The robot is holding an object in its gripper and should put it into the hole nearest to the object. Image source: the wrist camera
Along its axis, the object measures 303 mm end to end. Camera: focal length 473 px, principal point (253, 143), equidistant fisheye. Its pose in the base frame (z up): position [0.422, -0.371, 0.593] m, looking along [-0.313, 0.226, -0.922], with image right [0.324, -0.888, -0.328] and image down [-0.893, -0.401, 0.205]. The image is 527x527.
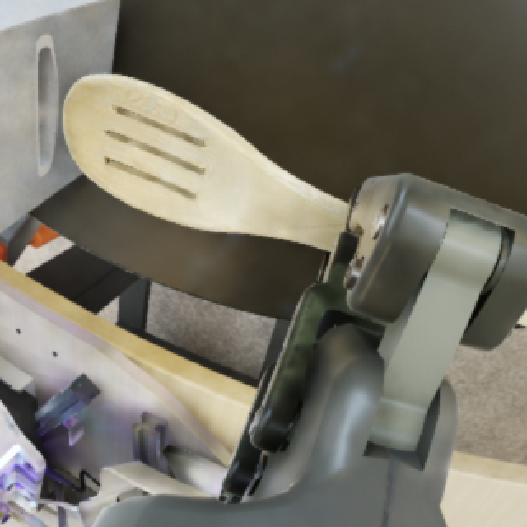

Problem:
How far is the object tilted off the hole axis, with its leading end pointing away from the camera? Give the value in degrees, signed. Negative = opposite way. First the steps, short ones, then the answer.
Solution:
If it were straight, the object would be seen about 55° from end-on
It's seen about 57° from end-on
Its back end leans 57 - 55 = 2° further from the camera, so its leading end points nearer to the camera
=> -2
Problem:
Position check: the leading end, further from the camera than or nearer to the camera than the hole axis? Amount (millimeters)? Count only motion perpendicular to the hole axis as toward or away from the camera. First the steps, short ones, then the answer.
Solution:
Leading end at (63, 114), hole at (47, 108)
Gap along the axis ≈ 6.0 mm
Pushed straight in, it lands at (54, 109)
Its miss has a component of 6.1 px further from the camera
Scale that way ≈ 1.35 px/mm
Offset = 6.1 / 1.35 = 4.5 mm
=> 4.5 mm further
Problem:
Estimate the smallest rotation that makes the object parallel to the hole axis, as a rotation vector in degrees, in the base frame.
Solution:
[-4, 0, -2]
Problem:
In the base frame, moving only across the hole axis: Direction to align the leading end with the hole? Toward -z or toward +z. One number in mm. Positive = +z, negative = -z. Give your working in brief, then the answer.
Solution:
Move toward the bottom of the picture ≈ 0.8 mm, along [-0.90, 0.00, 0.45]
Move further from the camera ≈ -4.5 mm, along [-0.45, 0.00, -0.90]
z: 0.8 × 0.45 + -4.5 × -0.9 = 4.4 mm
=> 4.4
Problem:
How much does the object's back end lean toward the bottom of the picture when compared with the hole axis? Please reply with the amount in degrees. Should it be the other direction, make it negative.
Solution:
-3
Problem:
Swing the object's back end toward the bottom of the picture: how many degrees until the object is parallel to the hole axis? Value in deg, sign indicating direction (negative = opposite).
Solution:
3
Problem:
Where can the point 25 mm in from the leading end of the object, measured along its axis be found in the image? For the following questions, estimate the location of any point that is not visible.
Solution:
(110, 135)
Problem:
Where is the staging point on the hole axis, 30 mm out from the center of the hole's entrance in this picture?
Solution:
(99, 135)
